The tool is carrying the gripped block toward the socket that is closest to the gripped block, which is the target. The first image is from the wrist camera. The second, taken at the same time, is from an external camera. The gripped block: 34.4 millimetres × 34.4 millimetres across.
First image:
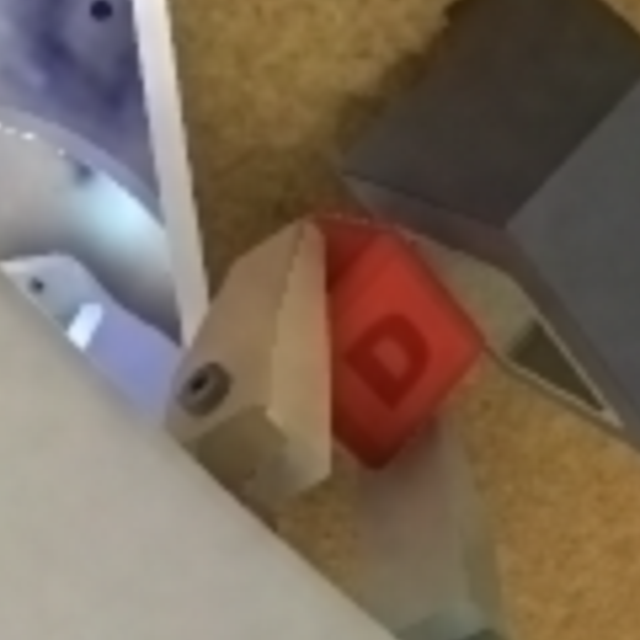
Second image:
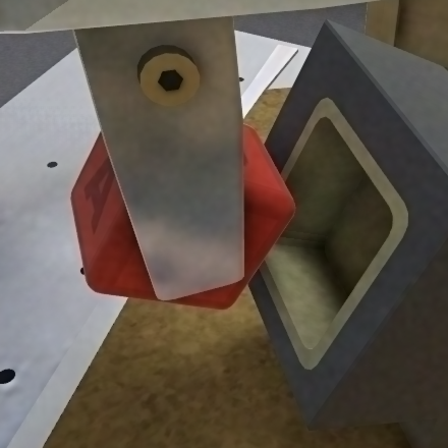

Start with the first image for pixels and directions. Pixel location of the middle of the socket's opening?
[505, 324]
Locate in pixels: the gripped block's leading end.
[403, 272]
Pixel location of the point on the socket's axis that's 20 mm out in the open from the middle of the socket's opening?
[435, 398]
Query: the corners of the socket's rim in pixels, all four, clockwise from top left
[402, 235], [509, 282], [612, 418], [502, 356]
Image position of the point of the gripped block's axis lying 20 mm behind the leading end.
[336, 346]
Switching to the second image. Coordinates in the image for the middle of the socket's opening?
[316, 230]
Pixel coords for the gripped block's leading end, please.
[246, 218]
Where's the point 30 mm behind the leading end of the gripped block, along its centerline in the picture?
[124, 187]
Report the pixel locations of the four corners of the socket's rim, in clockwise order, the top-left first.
[323, 109], [398, 220], [308, 357], [255, 238]
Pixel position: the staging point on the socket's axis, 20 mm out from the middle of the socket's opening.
[234, 219]
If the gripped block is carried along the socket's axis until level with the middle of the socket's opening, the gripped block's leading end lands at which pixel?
[269, 222]
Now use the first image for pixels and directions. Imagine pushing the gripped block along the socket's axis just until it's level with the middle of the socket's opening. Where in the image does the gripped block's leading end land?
[425, 249]
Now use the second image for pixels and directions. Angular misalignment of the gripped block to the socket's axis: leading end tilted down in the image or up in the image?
down
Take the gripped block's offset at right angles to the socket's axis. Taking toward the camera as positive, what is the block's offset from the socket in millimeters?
-22 mm
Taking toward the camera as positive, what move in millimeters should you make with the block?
22 mm
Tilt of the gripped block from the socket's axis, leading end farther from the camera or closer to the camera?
farther
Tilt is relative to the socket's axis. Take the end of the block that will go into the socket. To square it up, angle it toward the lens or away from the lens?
Toward the lens
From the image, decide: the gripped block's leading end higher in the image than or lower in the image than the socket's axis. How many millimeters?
0 mm
